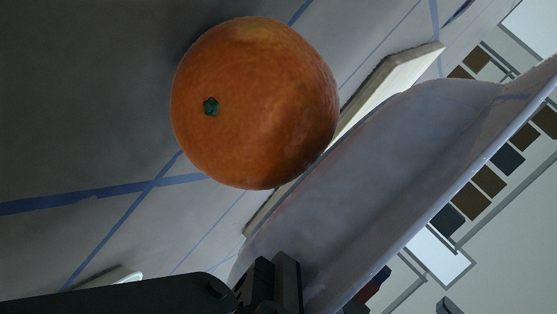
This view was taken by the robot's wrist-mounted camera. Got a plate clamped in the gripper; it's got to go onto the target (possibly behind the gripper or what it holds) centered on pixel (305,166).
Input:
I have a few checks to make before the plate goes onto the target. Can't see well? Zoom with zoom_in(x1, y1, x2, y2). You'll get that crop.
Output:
zoom_in(180, 0, 460, 280)
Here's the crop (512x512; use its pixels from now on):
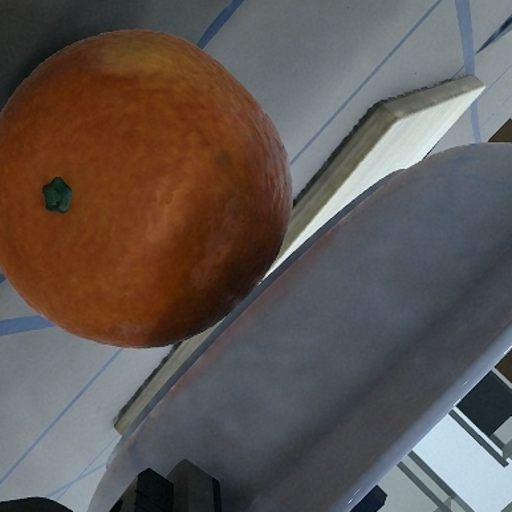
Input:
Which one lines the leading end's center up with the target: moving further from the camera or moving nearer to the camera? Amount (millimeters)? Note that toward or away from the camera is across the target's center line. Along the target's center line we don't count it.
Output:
Hard to tell from this view: somewhere between 10.0 mm nearer and 0.0 mm. I'd look again from closer, or from another side.
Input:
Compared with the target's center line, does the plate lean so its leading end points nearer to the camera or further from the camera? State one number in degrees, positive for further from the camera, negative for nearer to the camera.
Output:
-0.3
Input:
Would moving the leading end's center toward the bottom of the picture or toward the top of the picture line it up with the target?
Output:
Down
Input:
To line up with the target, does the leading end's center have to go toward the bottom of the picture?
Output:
Yes
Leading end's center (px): [257, 323]
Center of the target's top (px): [229, 304]
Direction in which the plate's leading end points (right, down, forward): [-0.69, -0.70, 0.18]
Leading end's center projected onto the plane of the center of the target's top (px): [234, 300]
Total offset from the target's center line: 2.6 mm
